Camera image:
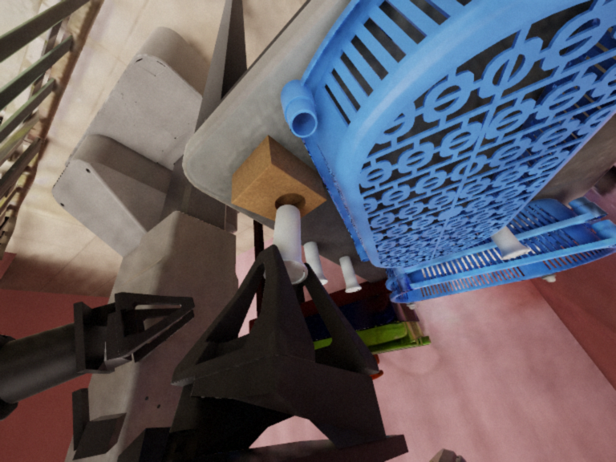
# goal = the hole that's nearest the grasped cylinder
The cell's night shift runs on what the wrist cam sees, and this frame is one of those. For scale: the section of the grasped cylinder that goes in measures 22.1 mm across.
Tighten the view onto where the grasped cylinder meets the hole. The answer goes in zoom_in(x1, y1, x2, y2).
zoom_in(210, 170, 340, 300)
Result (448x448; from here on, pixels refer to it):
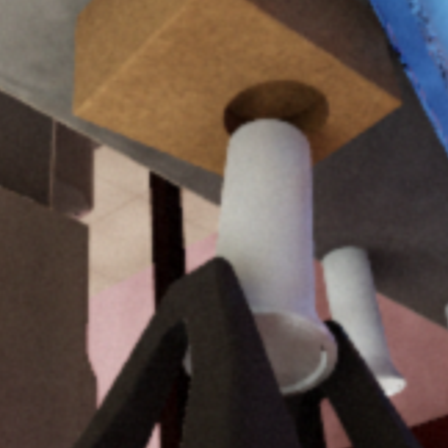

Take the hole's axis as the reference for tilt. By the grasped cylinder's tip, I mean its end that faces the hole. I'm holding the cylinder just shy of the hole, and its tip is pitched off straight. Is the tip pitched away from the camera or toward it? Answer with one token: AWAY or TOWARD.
AWAY

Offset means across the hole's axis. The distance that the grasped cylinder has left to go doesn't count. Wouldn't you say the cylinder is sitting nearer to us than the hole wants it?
No

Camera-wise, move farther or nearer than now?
Nearer

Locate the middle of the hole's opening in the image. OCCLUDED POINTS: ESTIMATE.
[276, 117]

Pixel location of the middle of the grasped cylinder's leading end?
[269, 151]

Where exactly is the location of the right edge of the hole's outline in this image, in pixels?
[329, 109]

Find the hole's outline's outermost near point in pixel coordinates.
[271, 80]

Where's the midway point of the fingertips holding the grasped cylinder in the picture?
[260, 304]

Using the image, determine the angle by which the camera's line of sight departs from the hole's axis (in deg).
50.6°

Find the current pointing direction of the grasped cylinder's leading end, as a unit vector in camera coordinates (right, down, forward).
[-0.04, -0.70, 0.72]

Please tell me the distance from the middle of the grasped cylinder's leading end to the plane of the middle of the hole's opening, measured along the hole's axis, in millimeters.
4.7 mm

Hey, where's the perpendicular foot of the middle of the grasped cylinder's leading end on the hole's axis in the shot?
[279, 131]

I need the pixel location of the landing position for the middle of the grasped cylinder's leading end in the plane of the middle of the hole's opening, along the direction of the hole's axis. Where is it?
[267, 137]

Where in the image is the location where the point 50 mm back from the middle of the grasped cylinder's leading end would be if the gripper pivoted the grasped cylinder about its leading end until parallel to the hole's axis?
[295, 323]
